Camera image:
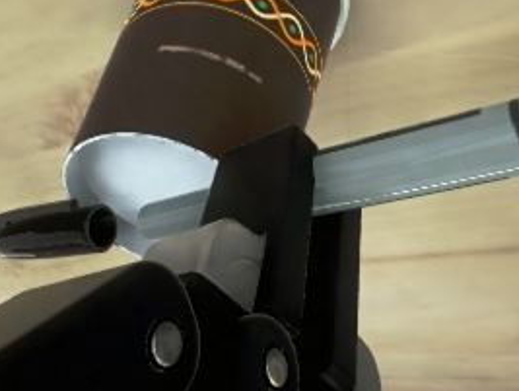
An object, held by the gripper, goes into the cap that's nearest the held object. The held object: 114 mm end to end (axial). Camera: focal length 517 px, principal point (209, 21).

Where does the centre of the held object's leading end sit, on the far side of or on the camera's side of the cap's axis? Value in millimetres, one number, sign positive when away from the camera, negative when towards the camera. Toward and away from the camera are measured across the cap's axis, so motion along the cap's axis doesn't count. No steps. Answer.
-2.3

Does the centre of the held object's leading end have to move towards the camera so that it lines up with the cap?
No

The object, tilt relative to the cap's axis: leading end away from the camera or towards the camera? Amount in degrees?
Away, 9.7 degrees

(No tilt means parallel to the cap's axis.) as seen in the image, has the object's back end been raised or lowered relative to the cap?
it's been raised.

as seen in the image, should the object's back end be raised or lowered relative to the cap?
it should be lowered.

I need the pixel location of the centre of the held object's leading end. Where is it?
(151, 221)

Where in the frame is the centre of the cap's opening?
(102, 227)

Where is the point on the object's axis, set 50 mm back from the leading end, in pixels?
(311, 184)

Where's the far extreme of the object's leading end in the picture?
(164, 219)

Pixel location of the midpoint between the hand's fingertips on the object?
(291, 173)

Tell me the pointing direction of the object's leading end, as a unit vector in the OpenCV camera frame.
[-0.71, 0.38, 0.59]

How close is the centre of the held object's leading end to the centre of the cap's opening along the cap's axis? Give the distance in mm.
19.7 mm

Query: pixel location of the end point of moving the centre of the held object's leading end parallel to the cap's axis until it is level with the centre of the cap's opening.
(96, 229)

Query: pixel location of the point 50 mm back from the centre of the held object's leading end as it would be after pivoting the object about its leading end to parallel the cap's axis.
(332, 195)
